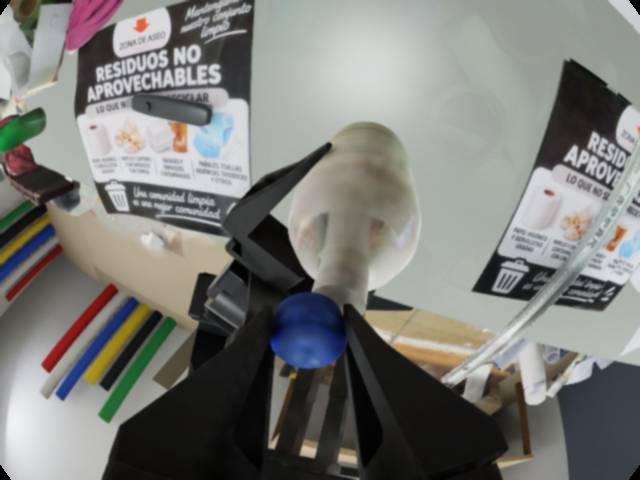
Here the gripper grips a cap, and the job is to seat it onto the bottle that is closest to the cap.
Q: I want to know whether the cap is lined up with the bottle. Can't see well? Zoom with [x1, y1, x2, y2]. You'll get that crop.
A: [260, 240, 440, 420]
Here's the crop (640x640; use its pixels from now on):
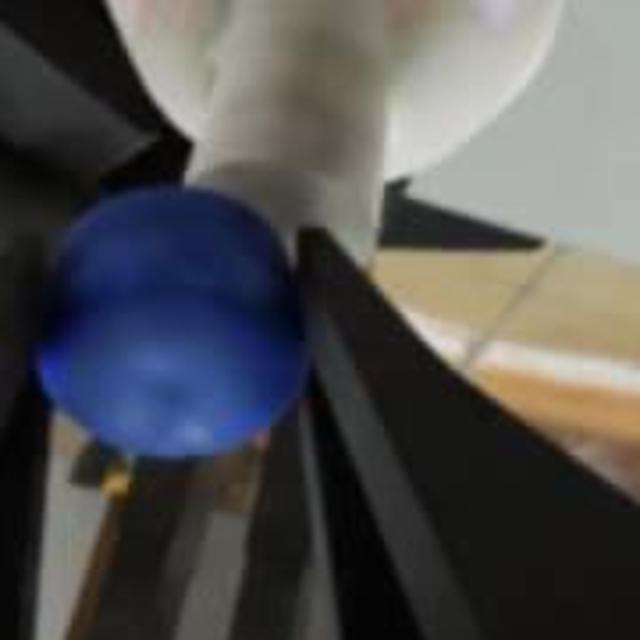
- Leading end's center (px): [172, 289]
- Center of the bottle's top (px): [274, 231]
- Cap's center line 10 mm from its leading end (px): [172, 343]
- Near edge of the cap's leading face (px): [188, 185]
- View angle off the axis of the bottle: 51°
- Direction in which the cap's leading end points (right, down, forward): [-0.04, -0.33, 0.94]
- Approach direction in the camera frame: [0.21, -0.58, 0.78]
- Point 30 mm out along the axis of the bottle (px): [221, 455]
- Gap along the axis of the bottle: 8.9 mm
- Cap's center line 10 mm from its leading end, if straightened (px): [150, 359]
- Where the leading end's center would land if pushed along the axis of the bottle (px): [190, 231]

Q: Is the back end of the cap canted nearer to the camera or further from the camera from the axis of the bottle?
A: Nearer

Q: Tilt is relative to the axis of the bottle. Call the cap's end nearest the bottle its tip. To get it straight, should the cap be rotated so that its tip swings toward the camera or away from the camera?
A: Toward the camera

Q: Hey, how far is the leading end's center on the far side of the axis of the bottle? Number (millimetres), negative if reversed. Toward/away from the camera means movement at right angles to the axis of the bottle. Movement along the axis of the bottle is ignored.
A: 4.1

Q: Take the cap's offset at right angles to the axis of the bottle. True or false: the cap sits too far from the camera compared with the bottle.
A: True

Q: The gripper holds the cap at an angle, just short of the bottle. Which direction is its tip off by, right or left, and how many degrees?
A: Left, 11 degrees

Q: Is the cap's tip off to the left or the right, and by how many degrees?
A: The left, 11°
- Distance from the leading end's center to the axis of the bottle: 10.6 mm
